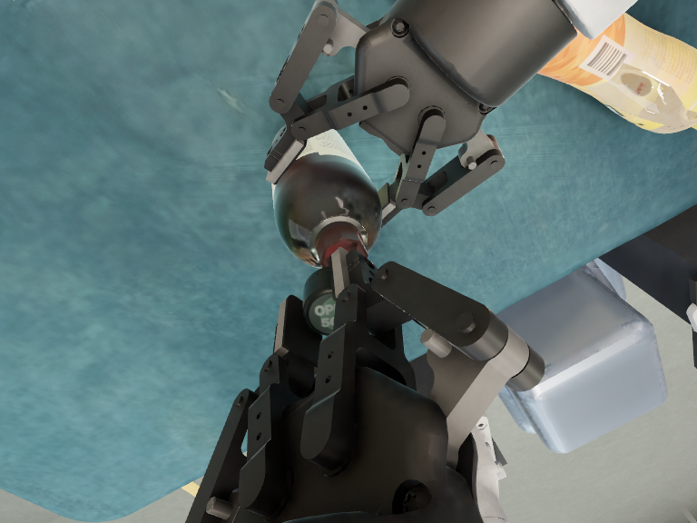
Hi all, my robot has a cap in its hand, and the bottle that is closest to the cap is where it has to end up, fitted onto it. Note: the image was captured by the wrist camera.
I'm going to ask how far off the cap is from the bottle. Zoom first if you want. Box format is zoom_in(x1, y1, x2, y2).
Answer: zoom_in(270, 200, 400, 330)
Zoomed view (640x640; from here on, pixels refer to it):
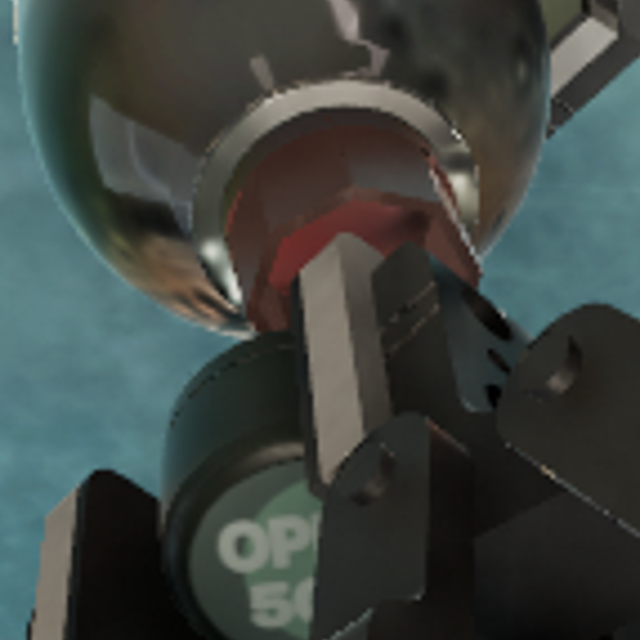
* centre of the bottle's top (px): (364, 293)
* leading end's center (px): (309, 449)
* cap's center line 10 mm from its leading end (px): (314, 507)
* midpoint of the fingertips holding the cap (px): (271, 462)
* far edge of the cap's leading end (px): (343, 560)
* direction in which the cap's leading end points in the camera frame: [-0.08, -0.51, 0.86]
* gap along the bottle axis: 7.9 mm
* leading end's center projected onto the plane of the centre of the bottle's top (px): (297, 406)
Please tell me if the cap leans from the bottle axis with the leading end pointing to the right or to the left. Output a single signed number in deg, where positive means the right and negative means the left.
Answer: 6
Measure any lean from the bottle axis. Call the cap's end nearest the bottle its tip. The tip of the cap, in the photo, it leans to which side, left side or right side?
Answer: right
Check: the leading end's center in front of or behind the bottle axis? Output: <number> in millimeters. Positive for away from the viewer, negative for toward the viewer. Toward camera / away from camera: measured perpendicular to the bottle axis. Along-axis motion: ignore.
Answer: 11.0
